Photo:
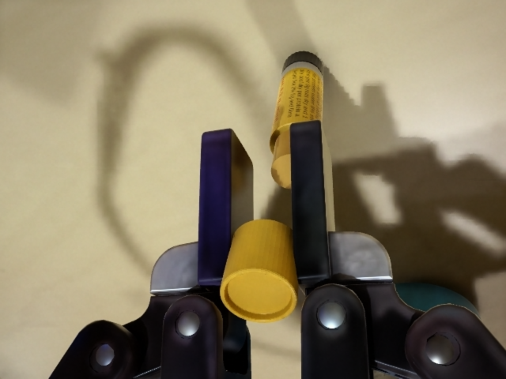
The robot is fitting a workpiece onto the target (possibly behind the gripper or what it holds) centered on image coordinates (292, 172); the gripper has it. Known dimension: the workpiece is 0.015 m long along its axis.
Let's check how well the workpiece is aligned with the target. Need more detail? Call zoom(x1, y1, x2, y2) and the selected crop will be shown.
zoom(120, 119, 380, 379)
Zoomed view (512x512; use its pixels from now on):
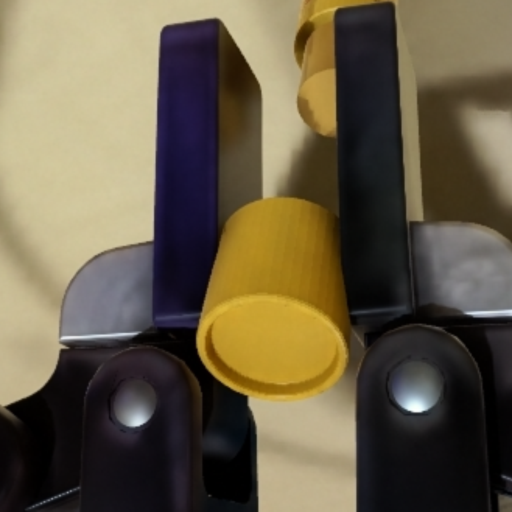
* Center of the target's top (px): [339, 104]
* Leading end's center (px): [288, 248]
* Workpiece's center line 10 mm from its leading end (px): [277, 313]
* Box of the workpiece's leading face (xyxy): [220, 195, 357, 297]
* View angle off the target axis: 35°
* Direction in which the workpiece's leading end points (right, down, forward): [0.13, -0.59, 0.80]
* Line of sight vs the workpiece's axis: 43°
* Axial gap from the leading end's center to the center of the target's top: 30.9 mm
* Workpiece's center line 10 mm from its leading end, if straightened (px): [278, 315]
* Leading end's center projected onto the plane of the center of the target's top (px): [311, 90]
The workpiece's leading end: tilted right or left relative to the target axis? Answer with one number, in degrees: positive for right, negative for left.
1
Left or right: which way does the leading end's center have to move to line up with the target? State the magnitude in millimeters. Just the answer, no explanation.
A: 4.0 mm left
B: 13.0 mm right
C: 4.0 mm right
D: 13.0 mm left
C
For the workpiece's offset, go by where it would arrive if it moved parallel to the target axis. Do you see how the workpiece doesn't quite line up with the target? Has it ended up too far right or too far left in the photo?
It's ended up too far left.
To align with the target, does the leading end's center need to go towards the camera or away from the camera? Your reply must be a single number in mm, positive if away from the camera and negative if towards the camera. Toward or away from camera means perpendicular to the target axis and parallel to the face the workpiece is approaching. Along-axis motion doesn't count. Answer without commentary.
1.7
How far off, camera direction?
1.7 mm too close to the camera.
